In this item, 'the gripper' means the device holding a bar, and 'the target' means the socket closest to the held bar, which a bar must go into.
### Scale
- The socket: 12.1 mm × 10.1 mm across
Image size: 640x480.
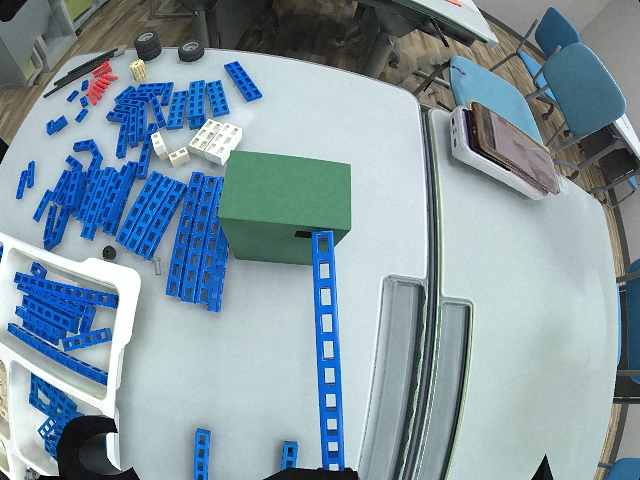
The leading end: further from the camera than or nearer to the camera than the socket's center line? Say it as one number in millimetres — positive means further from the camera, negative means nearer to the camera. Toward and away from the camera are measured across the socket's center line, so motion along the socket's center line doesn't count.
-5.6
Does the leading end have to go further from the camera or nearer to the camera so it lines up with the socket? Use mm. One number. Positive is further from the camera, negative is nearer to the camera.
5.6
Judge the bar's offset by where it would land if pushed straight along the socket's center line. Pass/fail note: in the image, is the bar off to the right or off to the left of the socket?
Off to the right
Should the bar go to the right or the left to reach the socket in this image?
The left
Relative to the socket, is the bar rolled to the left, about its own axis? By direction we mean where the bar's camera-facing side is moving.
Yes
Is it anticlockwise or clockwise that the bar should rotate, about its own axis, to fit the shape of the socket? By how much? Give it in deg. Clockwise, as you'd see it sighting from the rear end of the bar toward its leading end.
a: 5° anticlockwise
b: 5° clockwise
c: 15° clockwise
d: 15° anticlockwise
c
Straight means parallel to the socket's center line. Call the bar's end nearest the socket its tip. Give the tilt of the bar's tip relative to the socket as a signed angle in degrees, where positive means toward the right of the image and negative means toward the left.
-5°
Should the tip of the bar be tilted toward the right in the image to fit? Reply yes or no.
yes
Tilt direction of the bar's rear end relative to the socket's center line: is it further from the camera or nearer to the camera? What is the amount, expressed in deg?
0°
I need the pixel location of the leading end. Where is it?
(322, 233)
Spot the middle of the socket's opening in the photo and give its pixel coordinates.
(307, 235)
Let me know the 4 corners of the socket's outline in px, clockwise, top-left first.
(296, 230), (322, 232), (318, 239), (294, 236)
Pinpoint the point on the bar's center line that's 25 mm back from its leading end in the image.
(325, 287)
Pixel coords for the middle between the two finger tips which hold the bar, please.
(334, 475)
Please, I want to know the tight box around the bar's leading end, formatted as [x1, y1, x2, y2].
[311, 230, 333, 237]
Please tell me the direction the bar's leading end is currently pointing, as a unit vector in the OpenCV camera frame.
[-0.05, -0.95, 0.30]
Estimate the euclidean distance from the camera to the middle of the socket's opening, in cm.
13.3 cm
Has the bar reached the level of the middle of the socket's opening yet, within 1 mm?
Yes
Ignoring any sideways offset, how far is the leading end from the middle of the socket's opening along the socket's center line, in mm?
0.9 mm
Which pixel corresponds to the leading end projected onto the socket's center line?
(307, 236)
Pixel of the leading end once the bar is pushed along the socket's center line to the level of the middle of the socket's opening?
(322, 231)
